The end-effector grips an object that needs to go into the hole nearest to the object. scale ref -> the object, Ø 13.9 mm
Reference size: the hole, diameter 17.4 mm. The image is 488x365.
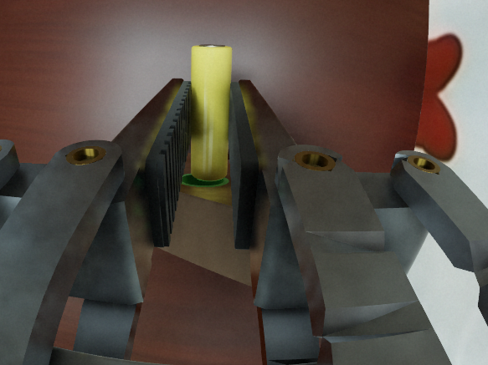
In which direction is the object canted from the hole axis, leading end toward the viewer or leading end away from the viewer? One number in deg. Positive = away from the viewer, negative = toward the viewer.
13
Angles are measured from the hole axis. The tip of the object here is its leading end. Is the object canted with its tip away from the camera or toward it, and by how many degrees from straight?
Tip away from the camera, 13°
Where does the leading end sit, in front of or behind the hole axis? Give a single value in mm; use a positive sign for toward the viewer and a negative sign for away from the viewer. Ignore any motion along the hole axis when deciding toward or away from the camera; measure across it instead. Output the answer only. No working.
2.1
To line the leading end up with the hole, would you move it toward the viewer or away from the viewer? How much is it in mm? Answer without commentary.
away, 2.1 mm
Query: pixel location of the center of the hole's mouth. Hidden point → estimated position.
[202, 179]
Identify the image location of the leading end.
[209, 177]
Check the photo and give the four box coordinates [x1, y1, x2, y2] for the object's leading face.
[192, 169, 225, 184]
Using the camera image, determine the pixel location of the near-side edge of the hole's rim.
[201, 185]
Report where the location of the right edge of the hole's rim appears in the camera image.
[223, 180]
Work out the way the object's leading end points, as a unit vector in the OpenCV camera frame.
[-0.03, 0.91, 0.40]
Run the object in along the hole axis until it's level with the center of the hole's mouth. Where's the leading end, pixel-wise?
[208, 181]
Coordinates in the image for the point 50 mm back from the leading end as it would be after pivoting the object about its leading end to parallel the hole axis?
[214, 47]
